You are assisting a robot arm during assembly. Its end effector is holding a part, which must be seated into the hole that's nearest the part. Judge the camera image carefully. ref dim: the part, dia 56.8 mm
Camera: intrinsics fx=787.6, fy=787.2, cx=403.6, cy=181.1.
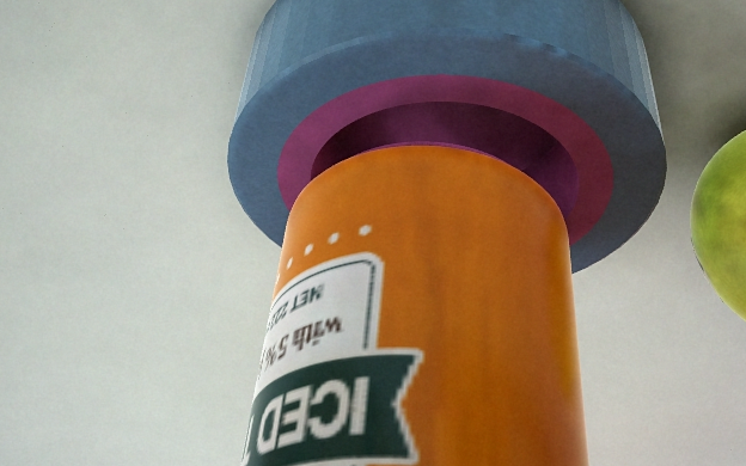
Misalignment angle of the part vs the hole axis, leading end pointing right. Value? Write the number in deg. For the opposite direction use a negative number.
0.5

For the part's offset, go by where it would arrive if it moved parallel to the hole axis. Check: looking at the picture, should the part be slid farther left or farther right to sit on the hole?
Farther right

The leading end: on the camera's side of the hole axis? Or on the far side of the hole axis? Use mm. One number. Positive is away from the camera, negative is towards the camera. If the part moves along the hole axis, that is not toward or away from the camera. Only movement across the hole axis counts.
-7.9

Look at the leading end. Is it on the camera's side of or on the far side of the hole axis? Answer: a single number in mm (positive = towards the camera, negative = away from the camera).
7.9

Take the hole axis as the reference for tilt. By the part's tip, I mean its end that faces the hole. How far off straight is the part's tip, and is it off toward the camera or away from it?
2.3°, away from the camera

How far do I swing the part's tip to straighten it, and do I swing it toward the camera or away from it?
2.3°, toward the camera

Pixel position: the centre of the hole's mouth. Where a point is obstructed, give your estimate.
x=443, y=193

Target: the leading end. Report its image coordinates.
x=427, y=217

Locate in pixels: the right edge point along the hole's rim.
x=577, y=197

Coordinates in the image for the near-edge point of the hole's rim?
x=447, y=101

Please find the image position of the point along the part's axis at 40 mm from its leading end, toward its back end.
x=418, y=398

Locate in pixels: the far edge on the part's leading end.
x=426, y=281

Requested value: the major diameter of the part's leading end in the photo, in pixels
236 px

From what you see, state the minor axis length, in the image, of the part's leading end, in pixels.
143 px

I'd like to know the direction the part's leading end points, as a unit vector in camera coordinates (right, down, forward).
[0.06, -0.77, 0.64]

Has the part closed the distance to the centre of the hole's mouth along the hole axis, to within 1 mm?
No

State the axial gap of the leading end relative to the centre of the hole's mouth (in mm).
12.5 mm

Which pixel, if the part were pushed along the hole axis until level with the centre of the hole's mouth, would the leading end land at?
x=429, y=171

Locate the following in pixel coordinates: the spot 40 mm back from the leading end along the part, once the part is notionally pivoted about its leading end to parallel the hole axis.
x=420, y=402
